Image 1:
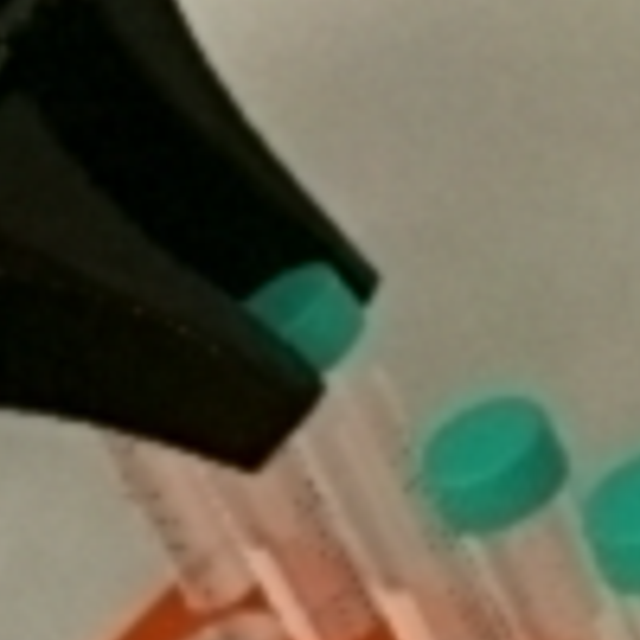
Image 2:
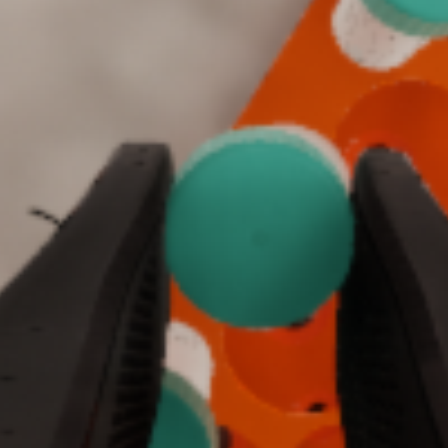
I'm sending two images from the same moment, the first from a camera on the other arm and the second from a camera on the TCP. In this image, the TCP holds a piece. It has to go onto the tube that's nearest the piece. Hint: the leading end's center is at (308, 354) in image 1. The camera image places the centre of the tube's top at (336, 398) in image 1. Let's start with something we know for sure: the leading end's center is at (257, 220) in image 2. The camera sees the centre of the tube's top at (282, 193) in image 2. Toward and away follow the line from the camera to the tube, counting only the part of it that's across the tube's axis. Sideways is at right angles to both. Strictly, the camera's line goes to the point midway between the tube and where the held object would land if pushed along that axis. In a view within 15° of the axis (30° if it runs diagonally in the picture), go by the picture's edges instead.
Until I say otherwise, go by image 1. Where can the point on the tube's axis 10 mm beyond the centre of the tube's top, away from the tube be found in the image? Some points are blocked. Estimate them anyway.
(313, 350)
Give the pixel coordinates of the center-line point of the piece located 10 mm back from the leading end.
(276, 308)
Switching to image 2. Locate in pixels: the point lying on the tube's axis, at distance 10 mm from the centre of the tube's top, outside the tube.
(285, 193)
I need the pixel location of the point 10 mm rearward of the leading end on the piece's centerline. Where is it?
(258, 237)
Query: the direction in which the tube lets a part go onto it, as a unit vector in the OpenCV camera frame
[0.00, 0.07, 1.00]
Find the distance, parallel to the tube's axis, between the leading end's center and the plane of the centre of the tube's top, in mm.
7.6 mm
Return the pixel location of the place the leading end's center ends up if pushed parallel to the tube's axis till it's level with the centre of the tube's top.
(257, 218)
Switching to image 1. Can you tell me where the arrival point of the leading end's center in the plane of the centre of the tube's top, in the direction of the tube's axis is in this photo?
(325, 389)
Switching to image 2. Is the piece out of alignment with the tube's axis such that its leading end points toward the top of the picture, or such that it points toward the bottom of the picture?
up
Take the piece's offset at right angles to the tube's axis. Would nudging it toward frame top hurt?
No
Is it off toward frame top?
No
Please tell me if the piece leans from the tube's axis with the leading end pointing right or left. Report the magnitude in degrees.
0°
